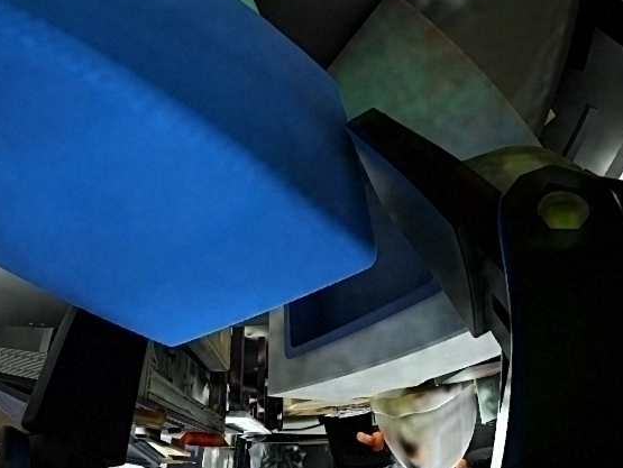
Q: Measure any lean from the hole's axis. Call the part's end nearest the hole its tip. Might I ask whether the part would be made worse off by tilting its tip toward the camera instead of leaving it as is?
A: No
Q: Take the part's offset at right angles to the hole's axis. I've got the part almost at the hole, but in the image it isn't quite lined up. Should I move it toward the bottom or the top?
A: top
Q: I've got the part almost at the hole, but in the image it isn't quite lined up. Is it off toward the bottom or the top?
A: bottom
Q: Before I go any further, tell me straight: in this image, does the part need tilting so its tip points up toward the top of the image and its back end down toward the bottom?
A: Yes
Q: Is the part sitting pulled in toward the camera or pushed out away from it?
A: Pulled in toward the camera, 19.4 mm.
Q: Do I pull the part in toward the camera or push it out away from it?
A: Push it out away from the camera, 19.4 mm.
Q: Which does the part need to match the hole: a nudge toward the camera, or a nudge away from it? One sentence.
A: It needs a nudge away from the camera.
